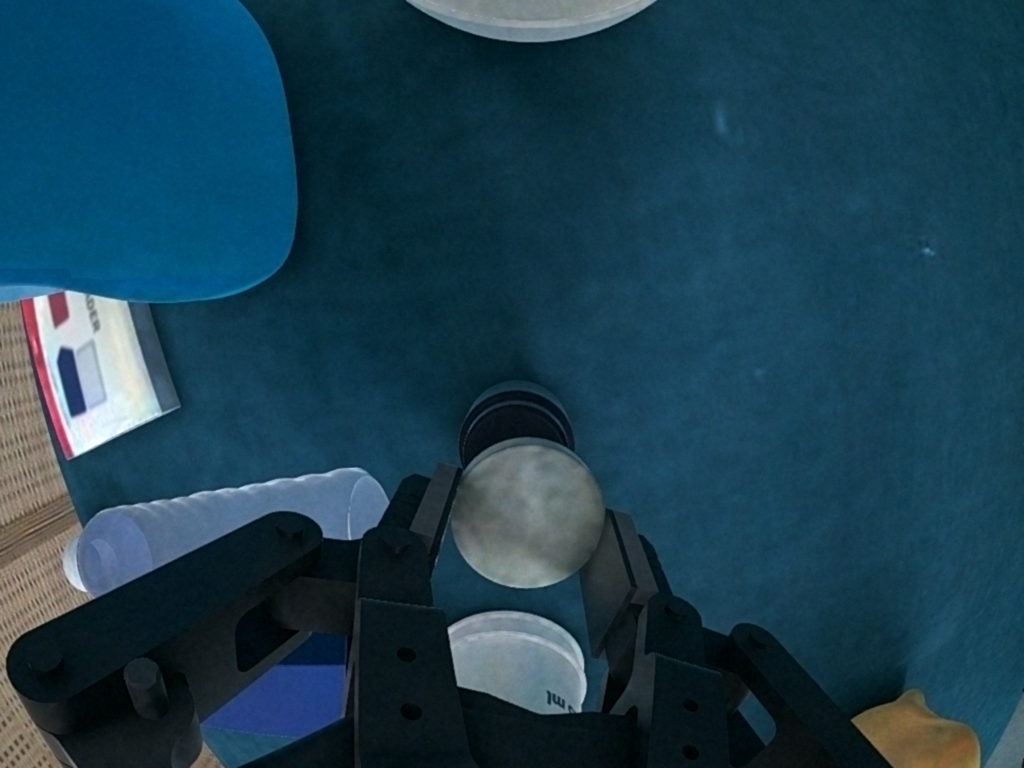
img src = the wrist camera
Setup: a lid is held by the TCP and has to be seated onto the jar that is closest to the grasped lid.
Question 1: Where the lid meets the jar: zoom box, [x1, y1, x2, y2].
[390, 310, 690, 610]
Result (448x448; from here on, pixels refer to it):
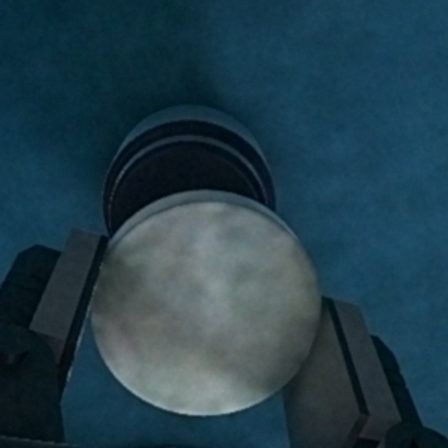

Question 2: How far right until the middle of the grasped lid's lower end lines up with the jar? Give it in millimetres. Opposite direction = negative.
-3.3

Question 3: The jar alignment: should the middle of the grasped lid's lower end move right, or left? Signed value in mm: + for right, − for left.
-3.3

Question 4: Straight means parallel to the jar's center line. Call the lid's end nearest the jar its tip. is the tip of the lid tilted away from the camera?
yes

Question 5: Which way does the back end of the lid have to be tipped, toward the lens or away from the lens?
Away from the lens

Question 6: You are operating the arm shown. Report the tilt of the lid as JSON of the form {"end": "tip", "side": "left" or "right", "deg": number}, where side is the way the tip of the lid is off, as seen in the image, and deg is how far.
{"end": "tip", "side": "left", "deg": 2}

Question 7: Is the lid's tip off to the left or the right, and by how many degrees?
The left, 2°

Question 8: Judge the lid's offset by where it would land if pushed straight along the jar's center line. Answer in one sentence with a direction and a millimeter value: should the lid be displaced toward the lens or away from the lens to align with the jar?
It should be displaced 5.7 mm toward the lens.

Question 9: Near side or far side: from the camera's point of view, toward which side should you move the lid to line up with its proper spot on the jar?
Near side
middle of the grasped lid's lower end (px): x=204, y=295
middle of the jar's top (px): x=188, y=221
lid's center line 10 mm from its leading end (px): x=206, y=314
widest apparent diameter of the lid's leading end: 216 px
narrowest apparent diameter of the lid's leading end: 202 px
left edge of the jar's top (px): x=108, y=220
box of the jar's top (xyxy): [108, 143, 268, 294]
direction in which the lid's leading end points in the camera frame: [-0.02, -0.09, 1.00]
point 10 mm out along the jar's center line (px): x=187, y=237
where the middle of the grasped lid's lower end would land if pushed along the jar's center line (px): x=203, y=246
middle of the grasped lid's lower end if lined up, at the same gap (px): x=186, y=266
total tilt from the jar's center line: 5°
